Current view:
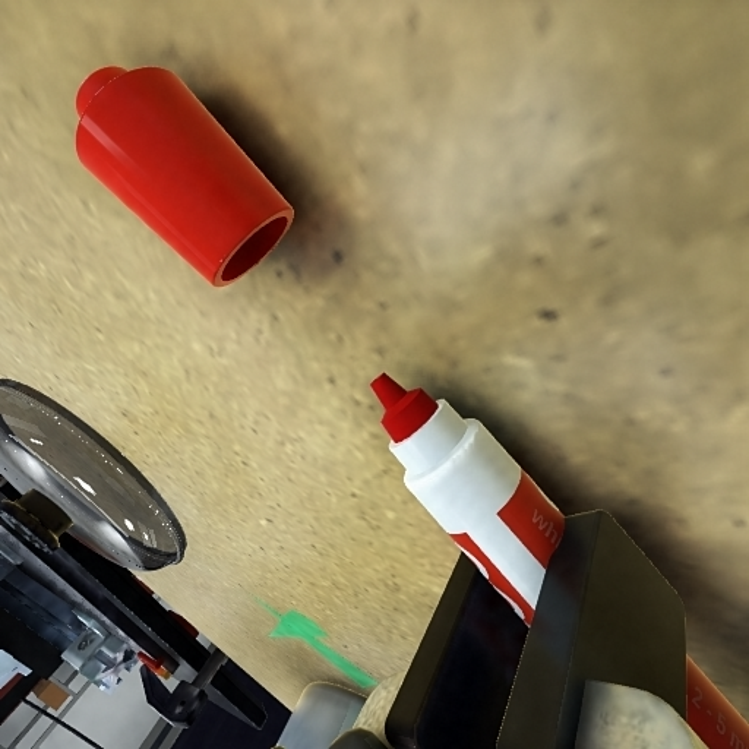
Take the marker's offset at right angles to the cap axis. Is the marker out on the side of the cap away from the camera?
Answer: Yes

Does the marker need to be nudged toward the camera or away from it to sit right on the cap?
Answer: Toward it

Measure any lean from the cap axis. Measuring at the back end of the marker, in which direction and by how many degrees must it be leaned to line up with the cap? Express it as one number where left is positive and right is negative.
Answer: -3°

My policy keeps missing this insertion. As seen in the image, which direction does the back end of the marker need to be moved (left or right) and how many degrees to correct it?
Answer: Right, 3 degrees

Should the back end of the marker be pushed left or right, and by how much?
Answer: Right, 3°

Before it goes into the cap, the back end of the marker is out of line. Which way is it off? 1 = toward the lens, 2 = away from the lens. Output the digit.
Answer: 1
